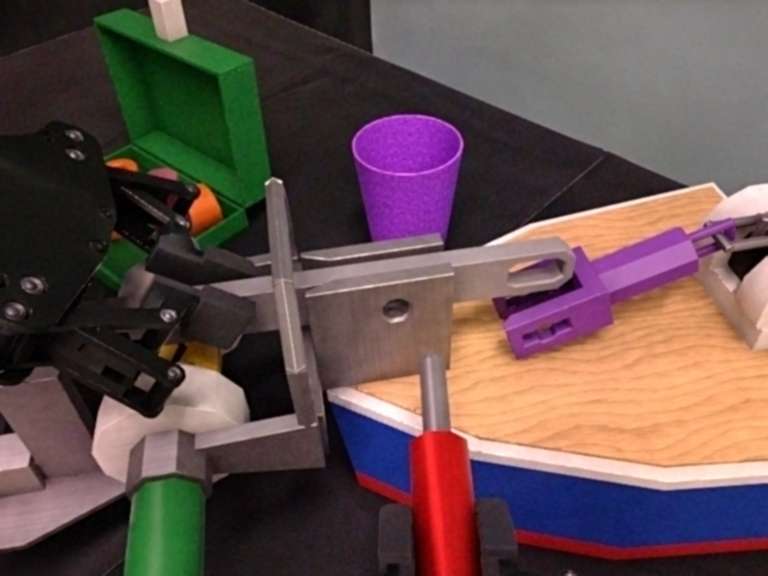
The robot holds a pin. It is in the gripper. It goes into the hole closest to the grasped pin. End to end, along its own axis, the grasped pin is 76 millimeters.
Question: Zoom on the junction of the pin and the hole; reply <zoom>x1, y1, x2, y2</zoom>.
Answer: <zoom>330, 280, 510, 460</zoom>
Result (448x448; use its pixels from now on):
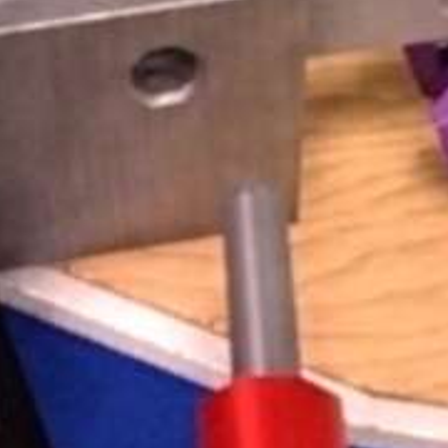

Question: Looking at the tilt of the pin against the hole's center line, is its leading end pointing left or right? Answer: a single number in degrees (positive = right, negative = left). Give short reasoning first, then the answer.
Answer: Leading end at (251, 181)
30 mm back along its center line: (267, 386)
If it were straight, that would be at (308, 380)
The difference has a component of 41.5 px left
At about 8.74 px/mm, that's 41.5 / 8.74 = 4.7 mm
Its rear end leans asin(4.7 / 30) = 9° that way, so its leading end points right
Final answer: 9

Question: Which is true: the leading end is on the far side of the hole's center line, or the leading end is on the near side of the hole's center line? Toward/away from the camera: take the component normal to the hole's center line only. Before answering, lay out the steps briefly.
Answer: Leading end at (251, 181), hole at (166, 75)
Gap along the axis ≈ 22.7 mm
Pushed straight in, it lands at (215, 56)
Its miss has a component of 5.4 px to the near side
Scale that way ≈ 4.95 px/mm
Offset = 5.4 / 4.95 = 1.1 mm
Final answer: near side

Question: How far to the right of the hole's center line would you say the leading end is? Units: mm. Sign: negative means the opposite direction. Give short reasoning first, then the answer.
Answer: Leading end at (251, 181), hole at (166, 75)
Gap along the axis ≈ 22.7 mm
Pushed straight in, it lands at (215, 56)
Its miss has a component of 52.5 px right
Scale that way ≈ 7.27 px/mm
Offset = 52.5 / 7.27 = 7.2 mm
Final answer: 7.2

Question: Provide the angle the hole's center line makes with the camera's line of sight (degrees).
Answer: 47

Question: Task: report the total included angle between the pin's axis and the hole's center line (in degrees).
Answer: 9
